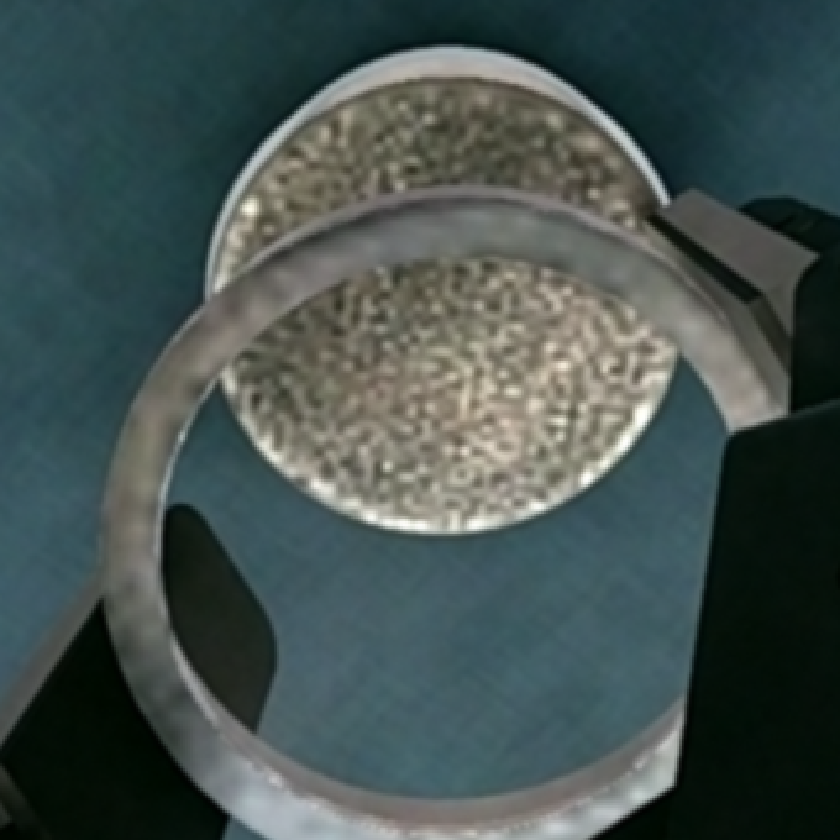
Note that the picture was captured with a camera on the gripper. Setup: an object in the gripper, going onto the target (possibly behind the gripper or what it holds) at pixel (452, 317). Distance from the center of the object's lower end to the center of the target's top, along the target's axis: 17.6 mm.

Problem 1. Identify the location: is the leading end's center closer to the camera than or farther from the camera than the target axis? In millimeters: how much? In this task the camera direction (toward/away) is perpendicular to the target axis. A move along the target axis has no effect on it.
Farther, 12 mm

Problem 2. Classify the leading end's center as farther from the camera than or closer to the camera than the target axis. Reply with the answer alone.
Farther

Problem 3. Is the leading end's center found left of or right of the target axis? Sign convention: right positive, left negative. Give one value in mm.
0

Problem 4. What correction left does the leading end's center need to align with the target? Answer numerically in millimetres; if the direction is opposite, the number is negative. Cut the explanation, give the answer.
0

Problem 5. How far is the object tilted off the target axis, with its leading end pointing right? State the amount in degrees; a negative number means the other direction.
1

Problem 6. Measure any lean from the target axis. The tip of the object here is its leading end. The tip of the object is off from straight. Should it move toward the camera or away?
toward

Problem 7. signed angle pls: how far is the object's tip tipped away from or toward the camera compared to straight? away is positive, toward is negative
+5°
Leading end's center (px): (460,502)
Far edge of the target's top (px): (458,540)
